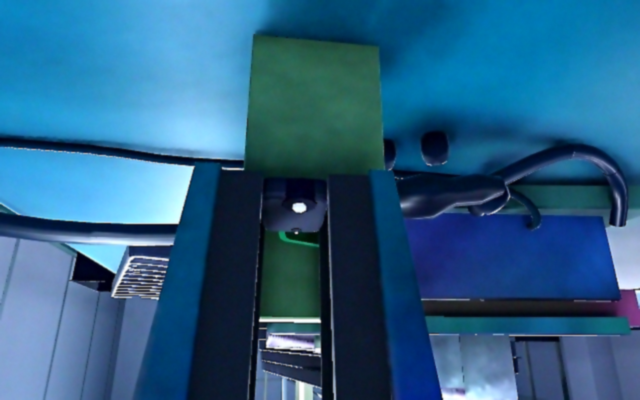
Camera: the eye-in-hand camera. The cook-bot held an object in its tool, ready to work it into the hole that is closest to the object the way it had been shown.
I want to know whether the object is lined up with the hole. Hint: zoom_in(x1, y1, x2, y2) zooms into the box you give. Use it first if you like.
zoom_in(210, 110, 440, 340)
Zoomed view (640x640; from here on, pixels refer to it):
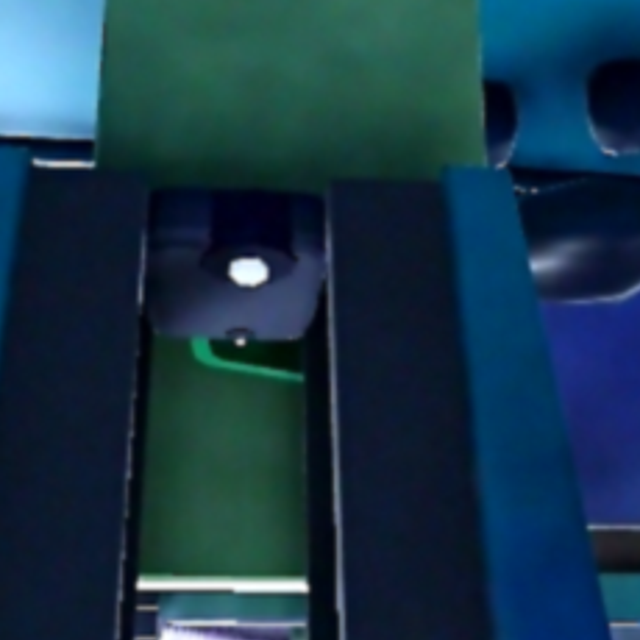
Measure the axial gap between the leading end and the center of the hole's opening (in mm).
2.6 mm
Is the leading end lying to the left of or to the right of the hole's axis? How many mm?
left, 5.8 mm
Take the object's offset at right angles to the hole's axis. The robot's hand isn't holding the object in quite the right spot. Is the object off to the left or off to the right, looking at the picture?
It's off to the left.
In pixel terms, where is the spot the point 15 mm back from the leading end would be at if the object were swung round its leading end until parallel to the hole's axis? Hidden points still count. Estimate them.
(241, 263)
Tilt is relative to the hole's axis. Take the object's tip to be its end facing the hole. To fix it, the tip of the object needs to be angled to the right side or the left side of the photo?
It needs to be angled to the left side.
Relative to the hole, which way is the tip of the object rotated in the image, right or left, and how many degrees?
Right, 3 degrees
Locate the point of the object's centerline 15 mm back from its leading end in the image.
(236, 240)
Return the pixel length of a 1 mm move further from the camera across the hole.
11.6
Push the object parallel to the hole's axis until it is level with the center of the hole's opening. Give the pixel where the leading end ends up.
(226, 329)
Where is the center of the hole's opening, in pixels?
(298, 336)
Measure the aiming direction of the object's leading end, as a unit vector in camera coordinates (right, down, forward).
[-0.10, 0.42, 0.90]
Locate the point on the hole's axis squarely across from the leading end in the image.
(302, 328)
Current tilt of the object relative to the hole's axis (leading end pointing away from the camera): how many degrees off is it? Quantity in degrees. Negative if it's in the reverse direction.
-6
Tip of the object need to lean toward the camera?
No
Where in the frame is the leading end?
(227, 320)
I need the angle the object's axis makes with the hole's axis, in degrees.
7 degrees
